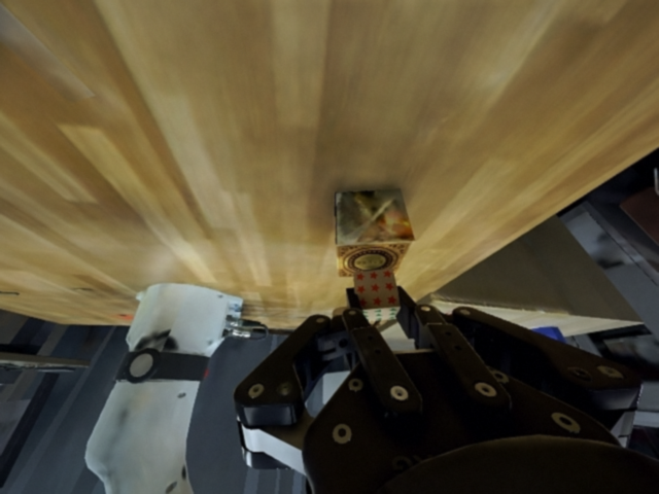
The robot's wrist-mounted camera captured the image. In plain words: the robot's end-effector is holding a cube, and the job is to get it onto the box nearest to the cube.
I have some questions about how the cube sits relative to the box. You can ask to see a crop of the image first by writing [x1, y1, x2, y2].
[310, 200, 470, 360]
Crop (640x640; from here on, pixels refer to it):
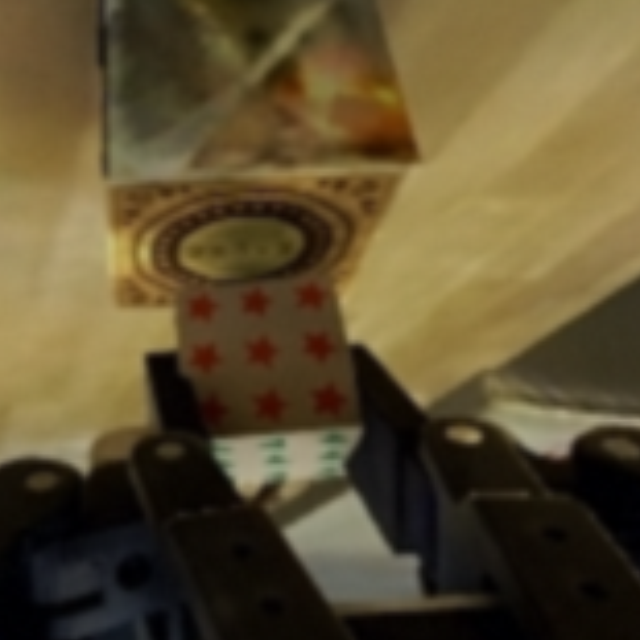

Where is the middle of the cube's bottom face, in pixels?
x=253, y=312

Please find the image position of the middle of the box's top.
x=240, y=248

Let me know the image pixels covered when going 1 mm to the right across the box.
4.7

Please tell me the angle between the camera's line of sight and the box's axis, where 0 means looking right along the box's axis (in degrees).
62°

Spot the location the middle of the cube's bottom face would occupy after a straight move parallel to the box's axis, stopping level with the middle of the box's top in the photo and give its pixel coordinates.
x=244, y=248

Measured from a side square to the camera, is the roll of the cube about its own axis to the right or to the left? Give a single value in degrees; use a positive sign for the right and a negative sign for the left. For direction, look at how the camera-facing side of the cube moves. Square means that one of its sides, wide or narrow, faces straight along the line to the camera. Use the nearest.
3

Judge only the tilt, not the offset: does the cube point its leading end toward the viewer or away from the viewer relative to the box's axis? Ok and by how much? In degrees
away, 2°

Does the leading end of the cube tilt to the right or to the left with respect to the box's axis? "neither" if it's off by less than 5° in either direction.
neither

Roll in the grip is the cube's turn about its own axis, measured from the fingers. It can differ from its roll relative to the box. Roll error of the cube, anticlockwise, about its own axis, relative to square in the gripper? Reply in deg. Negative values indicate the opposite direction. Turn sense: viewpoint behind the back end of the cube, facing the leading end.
8

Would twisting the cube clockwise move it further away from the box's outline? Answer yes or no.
No

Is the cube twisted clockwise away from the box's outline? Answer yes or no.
No
